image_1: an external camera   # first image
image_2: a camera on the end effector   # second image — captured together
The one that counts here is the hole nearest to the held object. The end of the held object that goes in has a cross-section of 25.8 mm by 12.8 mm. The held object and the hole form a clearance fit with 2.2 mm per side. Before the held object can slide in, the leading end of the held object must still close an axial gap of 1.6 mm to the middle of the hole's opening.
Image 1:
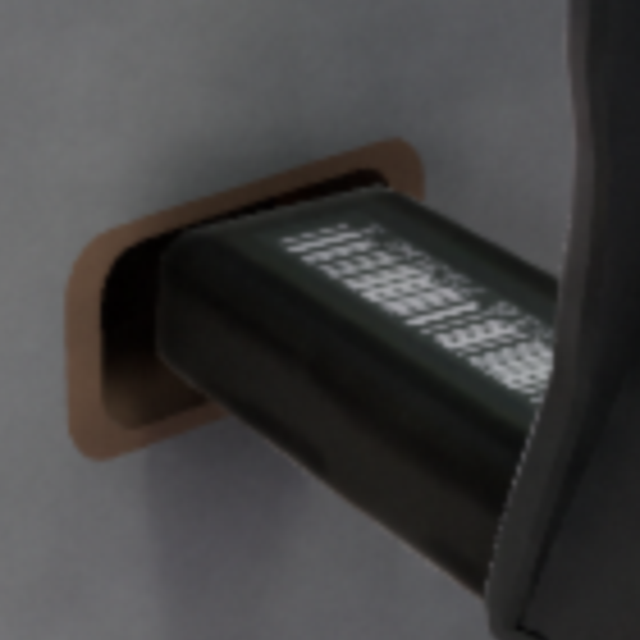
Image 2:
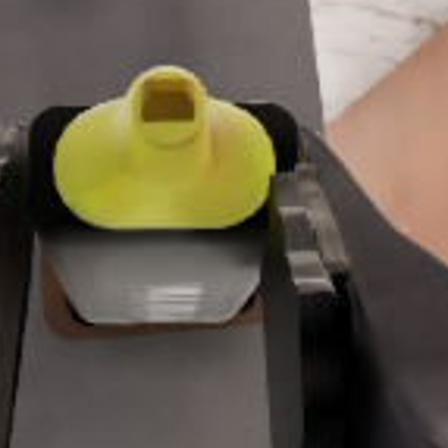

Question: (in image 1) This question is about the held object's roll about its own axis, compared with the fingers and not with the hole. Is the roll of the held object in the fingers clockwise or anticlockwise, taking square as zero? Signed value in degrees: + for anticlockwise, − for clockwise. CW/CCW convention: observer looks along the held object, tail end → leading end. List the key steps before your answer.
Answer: Across its leading end, its midline runs from (262, 332) to (272, 200)
Square in the fingers, that would run from (261, 333) to (274, 199)
So it's rolled about 1° anticlockwise
So: 1

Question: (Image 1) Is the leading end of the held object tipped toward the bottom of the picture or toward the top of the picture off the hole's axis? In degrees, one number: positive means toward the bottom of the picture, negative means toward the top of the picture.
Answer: -1

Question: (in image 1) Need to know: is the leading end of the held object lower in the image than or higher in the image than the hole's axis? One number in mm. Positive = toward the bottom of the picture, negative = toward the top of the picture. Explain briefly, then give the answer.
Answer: Leading end at (267, 267), hole at (250, 297)
Gap along the axis ≈ 1.6 mm
Pushed straight in, it lands at (255, 259)
Its miss has a component of 35.2 px toward the top of the picture
Scale that way ≈ 12.12 px/mm
Offset = 35.2 / 12.12 = 2.9 mm
So: -2.9

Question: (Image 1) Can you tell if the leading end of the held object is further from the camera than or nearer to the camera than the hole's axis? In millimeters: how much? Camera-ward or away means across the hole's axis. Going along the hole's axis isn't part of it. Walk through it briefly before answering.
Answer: Leading end at (267, 267), hole at (250, 297)
Gap along the axis ≈ 1.6 mm
Pushed straight in, it lands at (255, 259)
Its miss has a component of 14.5 px nearer to the camera
Scale that way ≈ 8.48 px/mm
Offset = 14.5 / 8.48 = 1.7 mm
So: Nearer, 1.7 mm

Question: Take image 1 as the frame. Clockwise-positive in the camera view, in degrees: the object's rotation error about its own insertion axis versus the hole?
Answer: 4°
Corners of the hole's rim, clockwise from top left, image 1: (100, 253), (393, 157), (387, 338), (102, 441)
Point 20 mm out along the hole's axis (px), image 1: (404, 392)
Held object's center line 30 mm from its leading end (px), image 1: (500, 416)
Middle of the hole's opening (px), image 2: (160, 264)
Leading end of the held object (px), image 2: (158, 284)
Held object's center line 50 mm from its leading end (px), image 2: (162, 215)
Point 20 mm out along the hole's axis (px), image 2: (158, 239)
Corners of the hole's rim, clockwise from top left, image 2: (61, 218), (251, 202), (262, 311), (66, 328)
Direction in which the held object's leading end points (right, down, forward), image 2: [-0.05, 0.37, 0.93]
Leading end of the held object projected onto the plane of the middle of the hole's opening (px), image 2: (158, 285)
